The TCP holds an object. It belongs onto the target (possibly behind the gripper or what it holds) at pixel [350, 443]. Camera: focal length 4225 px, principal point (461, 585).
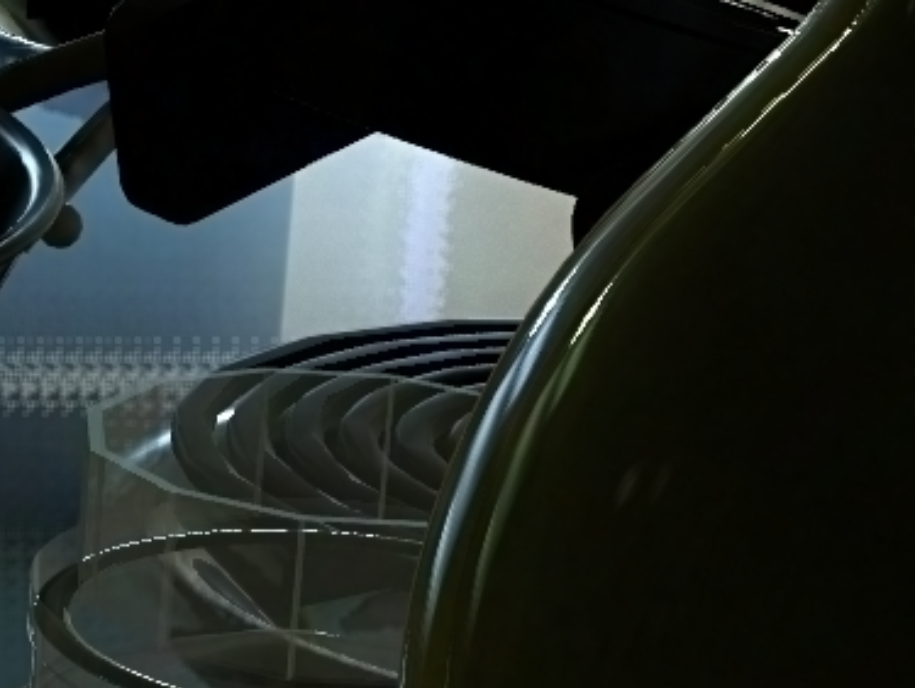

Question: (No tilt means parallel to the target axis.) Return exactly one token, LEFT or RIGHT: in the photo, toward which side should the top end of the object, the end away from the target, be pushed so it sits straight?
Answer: LEFT
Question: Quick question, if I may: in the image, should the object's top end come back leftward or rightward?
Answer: It should come back 13° leftward.
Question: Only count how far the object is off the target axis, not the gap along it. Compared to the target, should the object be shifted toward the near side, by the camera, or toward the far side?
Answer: Toward the near side, 9.5 mm.
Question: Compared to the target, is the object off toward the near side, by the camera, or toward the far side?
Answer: Toward the far side, 9.5 mm.
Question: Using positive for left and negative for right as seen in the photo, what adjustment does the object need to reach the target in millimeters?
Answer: +10.4 mm
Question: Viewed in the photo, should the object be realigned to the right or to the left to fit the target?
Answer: Left
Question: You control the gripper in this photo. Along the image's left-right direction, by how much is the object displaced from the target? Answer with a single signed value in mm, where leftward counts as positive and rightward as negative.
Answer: -10.4 mm
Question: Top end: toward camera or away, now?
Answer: away
